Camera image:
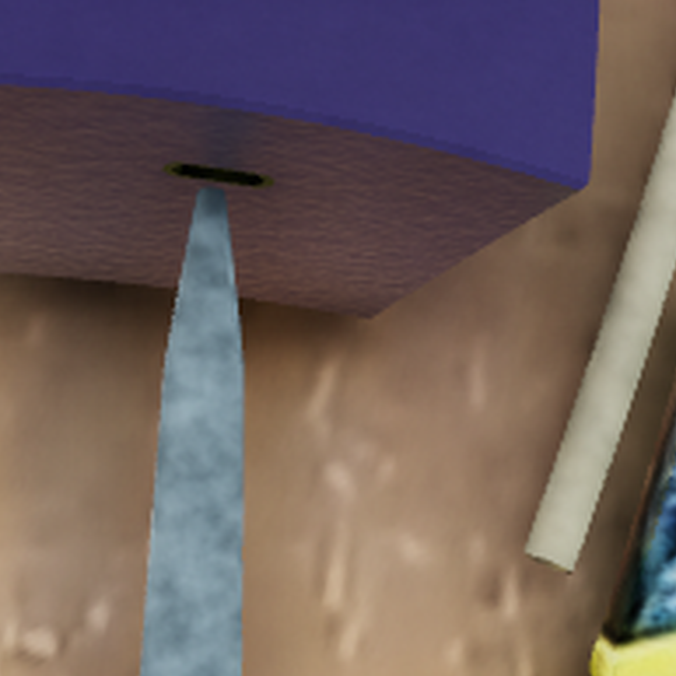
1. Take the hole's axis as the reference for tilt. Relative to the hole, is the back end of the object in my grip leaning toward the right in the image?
Yes
